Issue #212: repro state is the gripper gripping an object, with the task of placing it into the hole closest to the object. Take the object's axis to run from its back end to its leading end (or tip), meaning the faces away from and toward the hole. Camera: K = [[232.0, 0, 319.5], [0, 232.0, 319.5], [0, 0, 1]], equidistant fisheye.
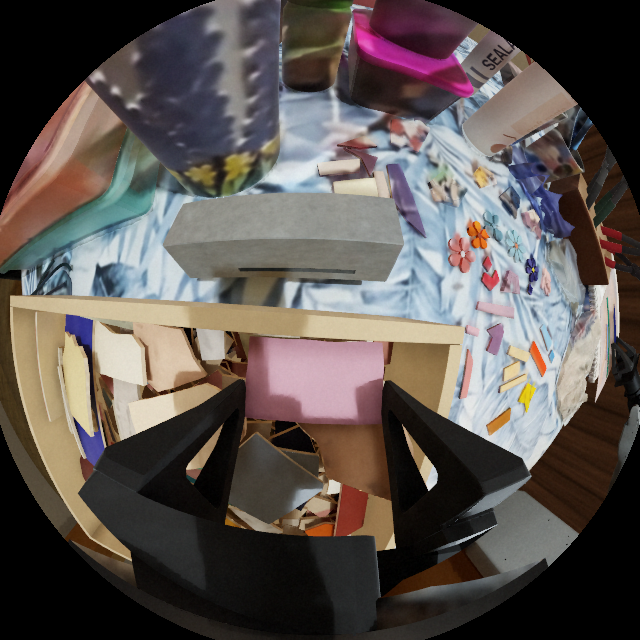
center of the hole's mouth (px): (295, 269)
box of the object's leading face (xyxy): [249, 336, 382, 342]
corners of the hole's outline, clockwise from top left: (237, 267), (355, 270), (354, 273), (239, 271)
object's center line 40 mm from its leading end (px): (312, 418)
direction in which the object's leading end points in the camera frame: [0.04, -0.98, 0.20]
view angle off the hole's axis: 57 degrees
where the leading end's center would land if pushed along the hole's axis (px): (319, 269)
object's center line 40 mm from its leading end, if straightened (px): (311, 420)
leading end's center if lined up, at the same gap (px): (288, 339)
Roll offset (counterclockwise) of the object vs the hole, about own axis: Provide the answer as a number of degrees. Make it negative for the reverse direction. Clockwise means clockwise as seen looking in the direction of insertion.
-1
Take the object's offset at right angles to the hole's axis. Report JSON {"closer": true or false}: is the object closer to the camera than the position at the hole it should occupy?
{"closer": true}
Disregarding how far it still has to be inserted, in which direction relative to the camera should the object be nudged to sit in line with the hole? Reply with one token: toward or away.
away
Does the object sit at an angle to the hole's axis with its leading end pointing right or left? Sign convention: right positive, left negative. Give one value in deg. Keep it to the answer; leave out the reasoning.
-1
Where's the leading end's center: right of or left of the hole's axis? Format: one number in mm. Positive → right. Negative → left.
+14.1
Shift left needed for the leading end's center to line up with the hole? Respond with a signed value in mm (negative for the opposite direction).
+14.1
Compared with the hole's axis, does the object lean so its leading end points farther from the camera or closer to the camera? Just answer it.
closer
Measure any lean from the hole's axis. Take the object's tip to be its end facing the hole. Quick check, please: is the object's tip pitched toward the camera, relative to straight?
Yes
